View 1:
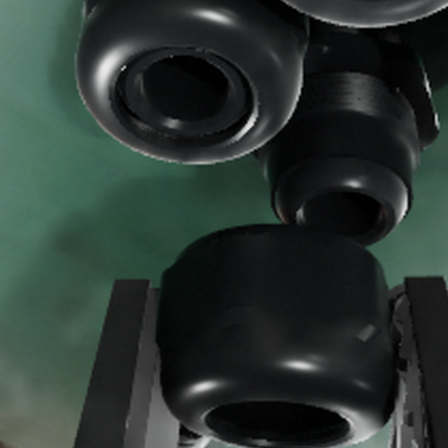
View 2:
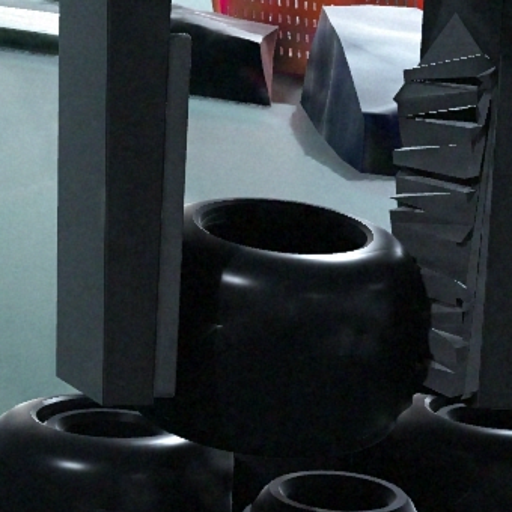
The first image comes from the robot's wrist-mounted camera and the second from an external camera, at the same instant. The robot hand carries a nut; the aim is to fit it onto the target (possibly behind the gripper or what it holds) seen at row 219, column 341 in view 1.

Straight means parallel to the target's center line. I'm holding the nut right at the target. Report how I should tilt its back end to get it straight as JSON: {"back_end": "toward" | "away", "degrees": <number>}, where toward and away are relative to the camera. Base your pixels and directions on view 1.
{"back_end": "toward", "degrees": 6}
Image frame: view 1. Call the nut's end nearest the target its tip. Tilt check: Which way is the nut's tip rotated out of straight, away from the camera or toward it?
The tip is rotated 6° toward the camera.
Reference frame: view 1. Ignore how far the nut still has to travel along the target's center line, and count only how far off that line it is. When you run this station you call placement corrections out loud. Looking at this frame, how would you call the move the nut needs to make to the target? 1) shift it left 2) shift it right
2
